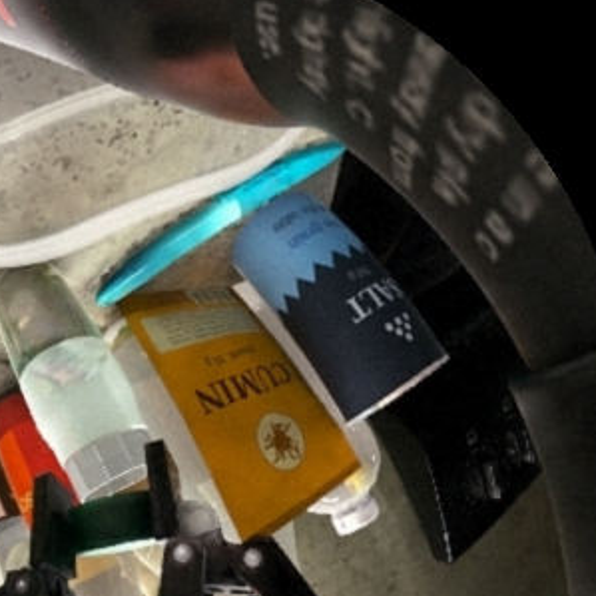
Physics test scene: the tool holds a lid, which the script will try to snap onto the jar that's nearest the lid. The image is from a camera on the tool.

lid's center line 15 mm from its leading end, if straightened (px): [134, 537]
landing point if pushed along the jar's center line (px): [111, 490]
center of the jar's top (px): [122, 482]

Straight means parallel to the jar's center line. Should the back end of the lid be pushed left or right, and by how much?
Right, 14°

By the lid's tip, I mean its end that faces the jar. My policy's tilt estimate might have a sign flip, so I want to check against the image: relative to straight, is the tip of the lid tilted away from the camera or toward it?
The tip is tilted away from the camera.

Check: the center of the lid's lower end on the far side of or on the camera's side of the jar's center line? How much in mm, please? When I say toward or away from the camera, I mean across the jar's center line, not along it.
Hard to tell from this view: somewhere between 3.0 mm to the camera's side and 18.0 mm to the far side. A closer look or another angle would help.
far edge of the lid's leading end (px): [121, 512]
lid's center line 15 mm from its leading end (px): [125, 541]
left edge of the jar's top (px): [80, 503]

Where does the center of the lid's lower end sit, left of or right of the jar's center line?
left

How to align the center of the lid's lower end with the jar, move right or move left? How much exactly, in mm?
right, 5.3 mm
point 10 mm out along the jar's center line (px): [133, 505]
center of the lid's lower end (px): [118, 504]
